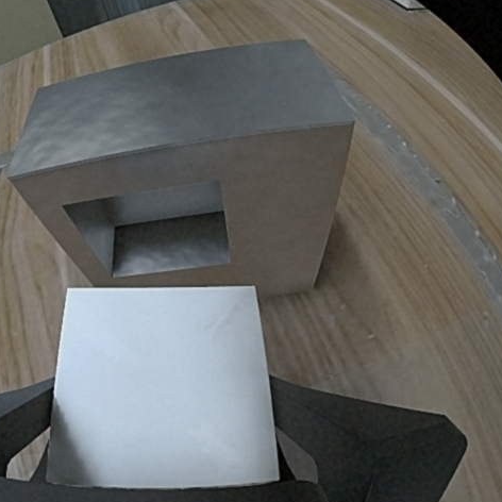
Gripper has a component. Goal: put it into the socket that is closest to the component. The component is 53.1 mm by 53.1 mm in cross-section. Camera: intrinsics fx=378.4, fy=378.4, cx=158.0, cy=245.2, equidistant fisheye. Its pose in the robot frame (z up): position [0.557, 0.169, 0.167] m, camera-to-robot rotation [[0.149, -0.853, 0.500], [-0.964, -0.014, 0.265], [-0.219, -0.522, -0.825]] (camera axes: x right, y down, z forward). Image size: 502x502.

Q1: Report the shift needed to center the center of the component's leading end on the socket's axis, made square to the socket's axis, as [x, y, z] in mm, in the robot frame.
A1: [-0.3, 1.7, -1.0]

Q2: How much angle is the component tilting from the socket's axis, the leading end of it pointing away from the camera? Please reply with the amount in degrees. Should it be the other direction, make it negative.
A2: 6

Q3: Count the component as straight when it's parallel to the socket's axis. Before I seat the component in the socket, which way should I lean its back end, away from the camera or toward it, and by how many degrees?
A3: Away from the camera, by 6 degrees.

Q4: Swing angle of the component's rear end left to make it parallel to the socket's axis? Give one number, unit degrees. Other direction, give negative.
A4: -1

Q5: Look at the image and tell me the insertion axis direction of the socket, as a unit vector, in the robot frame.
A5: [0.99, 0.17, 0.00]

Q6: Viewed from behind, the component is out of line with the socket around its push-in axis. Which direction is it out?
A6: Clockwise

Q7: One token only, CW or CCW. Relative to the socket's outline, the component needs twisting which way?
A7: CCW

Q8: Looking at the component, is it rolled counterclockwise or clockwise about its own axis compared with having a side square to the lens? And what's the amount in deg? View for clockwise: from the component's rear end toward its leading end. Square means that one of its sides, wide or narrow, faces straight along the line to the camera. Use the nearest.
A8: 0°

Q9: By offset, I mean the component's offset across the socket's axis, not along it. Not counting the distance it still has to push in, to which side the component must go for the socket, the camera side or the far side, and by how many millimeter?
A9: To the far side, 1.4 mm.

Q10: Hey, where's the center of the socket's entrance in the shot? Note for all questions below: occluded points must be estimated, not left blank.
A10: [156, 237]

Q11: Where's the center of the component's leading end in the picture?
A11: [161, 328]

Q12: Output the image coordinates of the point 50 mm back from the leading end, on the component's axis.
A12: [163, 480]

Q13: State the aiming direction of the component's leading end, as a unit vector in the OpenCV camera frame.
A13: [0.00, -0.79, 0.62]

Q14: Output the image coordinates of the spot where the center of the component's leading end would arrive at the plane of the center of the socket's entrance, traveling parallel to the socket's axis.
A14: [160, 235]

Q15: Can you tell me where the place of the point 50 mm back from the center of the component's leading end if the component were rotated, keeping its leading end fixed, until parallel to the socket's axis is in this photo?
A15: [164, 480]
